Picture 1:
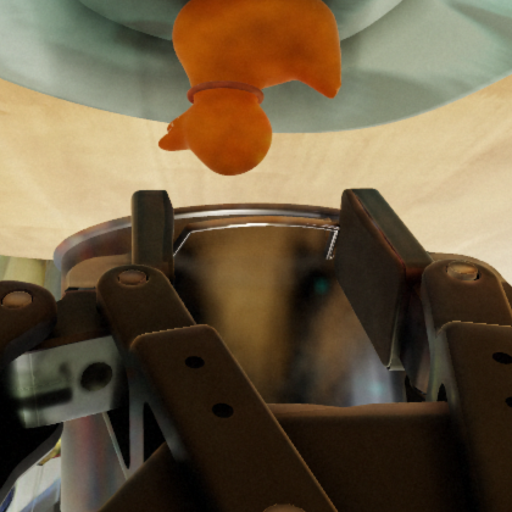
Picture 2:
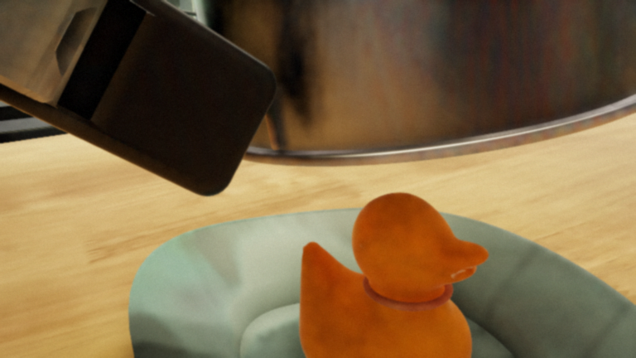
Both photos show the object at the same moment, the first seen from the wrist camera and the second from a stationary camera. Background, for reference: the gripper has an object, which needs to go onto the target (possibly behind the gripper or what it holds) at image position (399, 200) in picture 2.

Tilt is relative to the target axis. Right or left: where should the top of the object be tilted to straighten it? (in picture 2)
right
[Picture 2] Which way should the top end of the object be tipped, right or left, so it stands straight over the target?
It should be tipped right.
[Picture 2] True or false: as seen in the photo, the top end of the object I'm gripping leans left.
True
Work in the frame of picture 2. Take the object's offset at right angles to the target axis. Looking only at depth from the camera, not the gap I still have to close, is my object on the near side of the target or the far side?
It's on the far side.
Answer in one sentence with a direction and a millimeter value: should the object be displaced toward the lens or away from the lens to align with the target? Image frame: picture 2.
It should be displaced 4.1 mm toward the lens.
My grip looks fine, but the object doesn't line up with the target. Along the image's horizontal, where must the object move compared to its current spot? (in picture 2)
To the left of it.
